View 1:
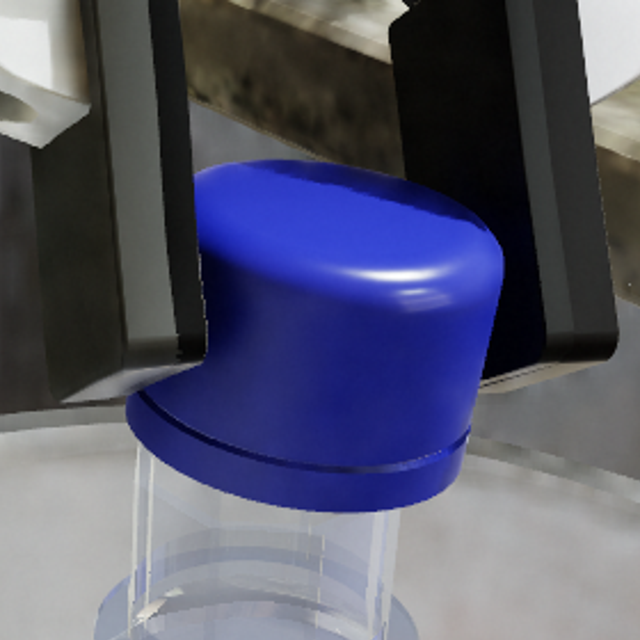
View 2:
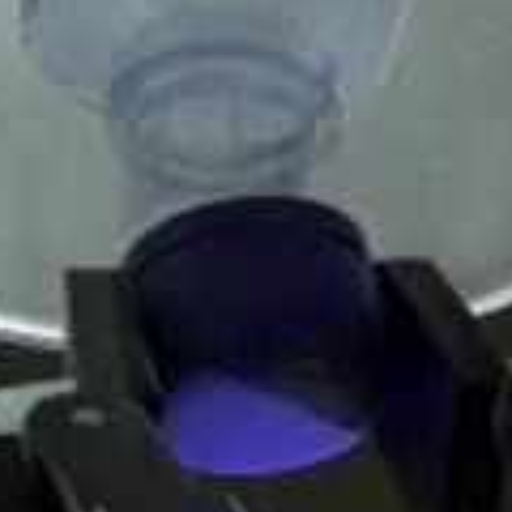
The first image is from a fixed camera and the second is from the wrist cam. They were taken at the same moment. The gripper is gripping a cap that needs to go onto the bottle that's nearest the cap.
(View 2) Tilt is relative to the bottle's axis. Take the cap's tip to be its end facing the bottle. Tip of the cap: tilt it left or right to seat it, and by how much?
Right by 7°
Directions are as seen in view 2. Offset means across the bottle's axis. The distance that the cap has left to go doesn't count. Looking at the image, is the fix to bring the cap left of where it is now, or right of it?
The fix is to bring it left.
